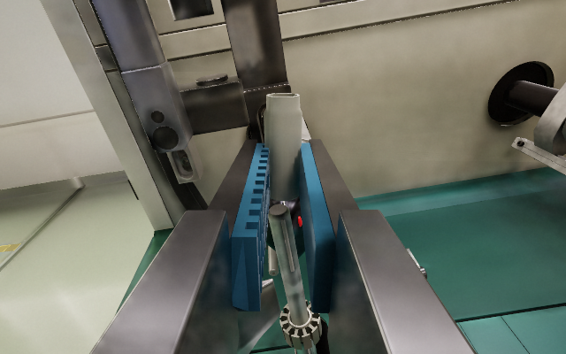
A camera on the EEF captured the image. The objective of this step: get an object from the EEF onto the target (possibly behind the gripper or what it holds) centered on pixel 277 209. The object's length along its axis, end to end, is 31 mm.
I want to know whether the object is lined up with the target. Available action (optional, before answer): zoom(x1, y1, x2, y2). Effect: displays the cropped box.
zoom(200, 100, 340, 240)
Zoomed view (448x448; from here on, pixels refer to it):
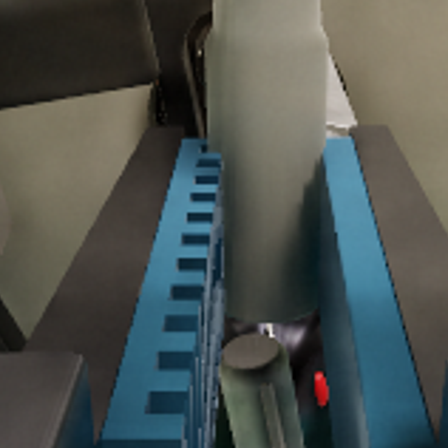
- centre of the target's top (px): [250, 349]
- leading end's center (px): [267, 300]
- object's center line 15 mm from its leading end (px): [266, 155]
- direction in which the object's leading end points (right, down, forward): [0.00, 0.92, 0.39]
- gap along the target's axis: 5.6 mm
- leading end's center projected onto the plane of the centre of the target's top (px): [275, 344]
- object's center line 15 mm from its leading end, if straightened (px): [242, 165]
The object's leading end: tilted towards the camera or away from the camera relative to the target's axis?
towards
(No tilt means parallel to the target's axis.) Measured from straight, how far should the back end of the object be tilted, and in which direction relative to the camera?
6.6°, toward the camera
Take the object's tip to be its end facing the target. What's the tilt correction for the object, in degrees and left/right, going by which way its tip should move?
9.4° right
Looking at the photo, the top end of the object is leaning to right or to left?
right
